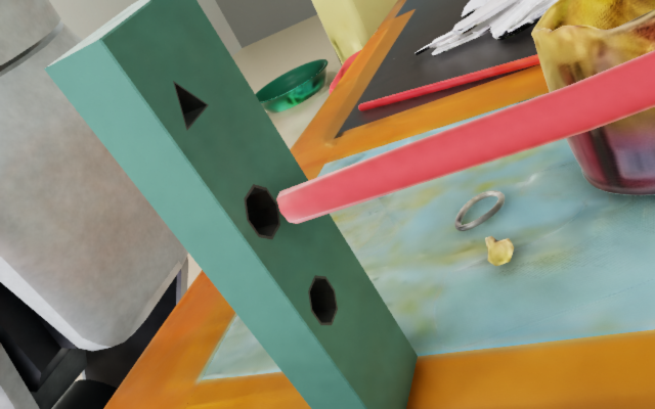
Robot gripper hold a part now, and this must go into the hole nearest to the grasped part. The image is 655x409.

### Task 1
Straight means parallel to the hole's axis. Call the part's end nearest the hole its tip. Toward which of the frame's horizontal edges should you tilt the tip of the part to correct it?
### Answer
Toward the top edge
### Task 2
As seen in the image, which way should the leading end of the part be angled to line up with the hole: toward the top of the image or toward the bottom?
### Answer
top
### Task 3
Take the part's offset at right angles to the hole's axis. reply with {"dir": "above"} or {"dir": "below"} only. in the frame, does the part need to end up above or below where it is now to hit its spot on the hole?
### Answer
{"dir": "above"}
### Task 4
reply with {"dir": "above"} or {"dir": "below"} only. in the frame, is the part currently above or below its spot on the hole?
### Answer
{"dir": "below"}
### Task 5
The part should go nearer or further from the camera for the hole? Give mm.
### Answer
Further, 1.4 mm.
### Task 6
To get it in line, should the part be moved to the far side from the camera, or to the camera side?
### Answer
To the far side from the camera, 1.4 mm.
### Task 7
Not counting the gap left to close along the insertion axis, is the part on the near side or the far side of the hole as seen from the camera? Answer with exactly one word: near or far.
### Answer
near
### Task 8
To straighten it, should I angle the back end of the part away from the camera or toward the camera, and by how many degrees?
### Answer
Away from the camera, 3 degrees
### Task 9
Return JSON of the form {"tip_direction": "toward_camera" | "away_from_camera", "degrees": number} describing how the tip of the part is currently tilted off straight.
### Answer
{"tip_direction": "away_from_camera", "degrees": 3}
